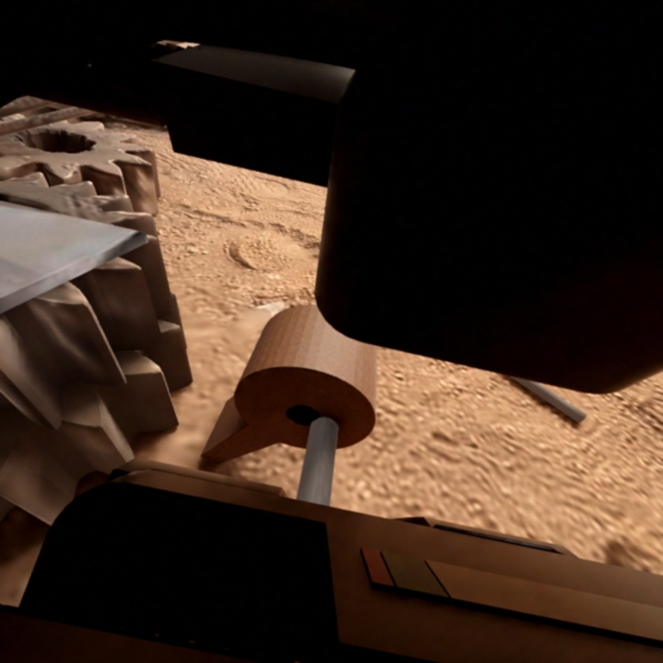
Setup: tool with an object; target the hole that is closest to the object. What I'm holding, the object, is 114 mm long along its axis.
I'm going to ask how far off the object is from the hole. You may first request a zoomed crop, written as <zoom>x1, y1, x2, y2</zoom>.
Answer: <zoom>220, 360, 410, 550</zoom>
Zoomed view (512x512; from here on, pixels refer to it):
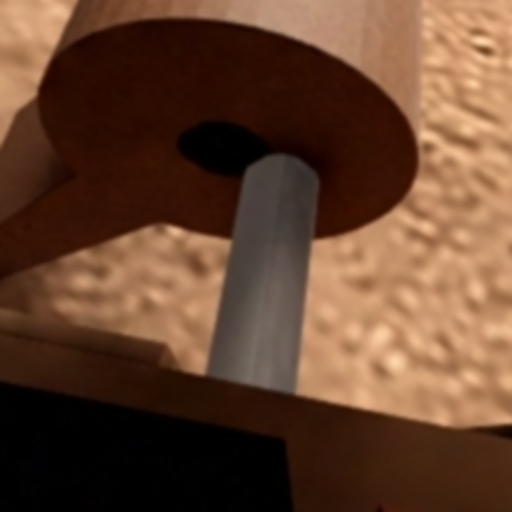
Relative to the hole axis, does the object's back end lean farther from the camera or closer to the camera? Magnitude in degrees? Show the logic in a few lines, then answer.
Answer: Leading end at [281, 179]
30 mm back along its center line: [254, 358]
If it were straight, that would be at [249, 371]
The difference has a component of 10.9 px closer to the camera
At about 2.63 px/mm, that's 10.9 / 2.63 = 4.1 mm
Its back end leans asin(4.1 / 30) = 8° that way, so its leading end points farther from the camera
=> 8 degrees closer
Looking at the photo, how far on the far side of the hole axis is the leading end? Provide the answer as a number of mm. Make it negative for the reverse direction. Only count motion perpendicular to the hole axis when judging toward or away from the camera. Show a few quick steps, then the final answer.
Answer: Leading end at [281, 179], hole at [224, 150]
Gap along the axis ≈ 1.0 mm
Pushed straight in, it lands at [282, 174]
Its miss has a component of 12.4 px farther from the camera
Scale that way ≈ 3.18 px/mm
Offset = 12.4 / 3.18 = 3.9 mm
=> +3.9
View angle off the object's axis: 52 degrees
